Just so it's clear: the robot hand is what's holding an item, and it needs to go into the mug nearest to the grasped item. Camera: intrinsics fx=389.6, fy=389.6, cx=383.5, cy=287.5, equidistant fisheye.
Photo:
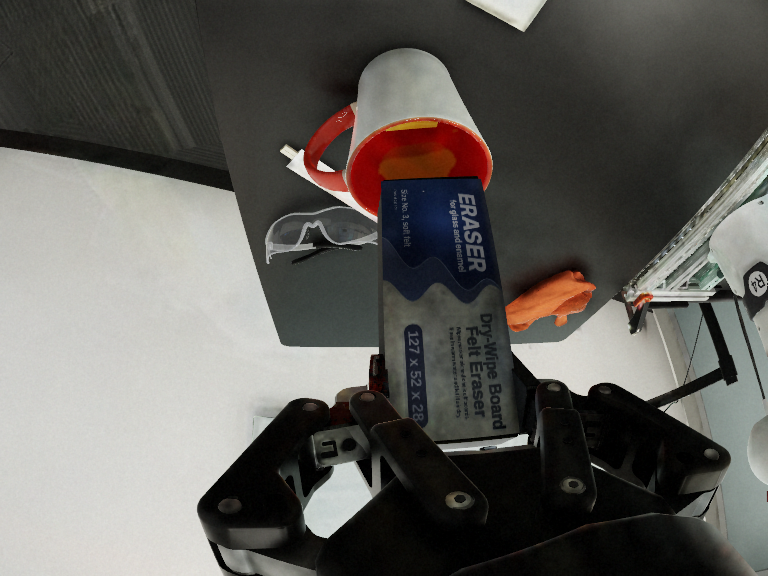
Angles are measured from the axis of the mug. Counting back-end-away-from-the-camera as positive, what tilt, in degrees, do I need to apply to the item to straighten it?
-2 degrees

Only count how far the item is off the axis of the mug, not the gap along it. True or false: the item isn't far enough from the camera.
True

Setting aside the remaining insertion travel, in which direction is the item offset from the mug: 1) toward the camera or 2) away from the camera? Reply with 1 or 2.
1

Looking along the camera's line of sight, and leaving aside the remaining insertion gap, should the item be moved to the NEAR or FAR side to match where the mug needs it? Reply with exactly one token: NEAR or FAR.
FAR

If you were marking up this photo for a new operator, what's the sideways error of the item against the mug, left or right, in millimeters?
Right, 1.6 mm

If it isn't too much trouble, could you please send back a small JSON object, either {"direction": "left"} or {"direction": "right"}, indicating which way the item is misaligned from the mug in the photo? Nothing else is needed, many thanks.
{"direction": "right"}

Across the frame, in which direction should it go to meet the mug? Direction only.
left
